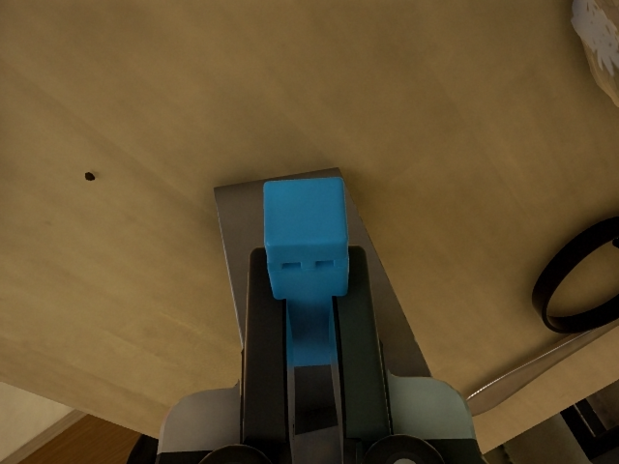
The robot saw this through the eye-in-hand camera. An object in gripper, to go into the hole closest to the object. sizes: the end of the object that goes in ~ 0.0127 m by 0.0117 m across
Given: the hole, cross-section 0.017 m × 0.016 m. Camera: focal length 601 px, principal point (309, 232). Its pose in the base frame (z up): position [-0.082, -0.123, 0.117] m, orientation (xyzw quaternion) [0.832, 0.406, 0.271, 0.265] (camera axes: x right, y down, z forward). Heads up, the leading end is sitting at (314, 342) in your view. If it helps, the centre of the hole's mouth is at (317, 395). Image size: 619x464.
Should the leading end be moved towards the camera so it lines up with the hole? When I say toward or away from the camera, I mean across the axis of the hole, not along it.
yes
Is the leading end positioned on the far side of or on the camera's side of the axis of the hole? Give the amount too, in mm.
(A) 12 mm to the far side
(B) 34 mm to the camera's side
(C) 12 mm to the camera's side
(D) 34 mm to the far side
A
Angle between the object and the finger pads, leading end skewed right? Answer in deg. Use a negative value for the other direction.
0
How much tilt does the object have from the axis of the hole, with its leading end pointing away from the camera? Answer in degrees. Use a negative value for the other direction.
19
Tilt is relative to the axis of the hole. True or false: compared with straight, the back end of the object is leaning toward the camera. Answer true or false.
true
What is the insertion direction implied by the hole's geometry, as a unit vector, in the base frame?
[0.86, -0.52, 0.00]
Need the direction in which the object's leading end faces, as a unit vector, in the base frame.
[0.85, -0.42, -0.31]
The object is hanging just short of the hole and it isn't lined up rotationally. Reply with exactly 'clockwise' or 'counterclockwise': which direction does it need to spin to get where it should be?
counterclockwise
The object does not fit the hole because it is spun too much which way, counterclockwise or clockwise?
clockwise
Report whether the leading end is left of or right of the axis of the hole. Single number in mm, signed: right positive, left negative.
0
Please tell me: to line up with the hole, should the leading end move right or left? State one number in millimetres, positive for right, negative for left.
0
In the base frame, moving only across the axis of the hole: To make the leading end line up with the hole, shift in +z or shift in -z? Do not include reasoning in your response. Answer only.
+z
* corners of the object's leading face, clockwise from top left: (286, 321), (339, 318), (343, 365), (288, 368)
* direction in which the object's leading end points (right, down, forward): [0.02, 0.47, 0.88]
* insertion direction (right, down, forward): [0.03, 0.73, 0.68]
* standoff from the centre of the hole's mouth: 3 mm
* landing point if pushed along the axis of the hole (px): (314, 351)
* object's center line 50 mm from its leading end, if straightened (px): (308, 170)
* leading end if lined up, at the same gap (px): (317, 387)
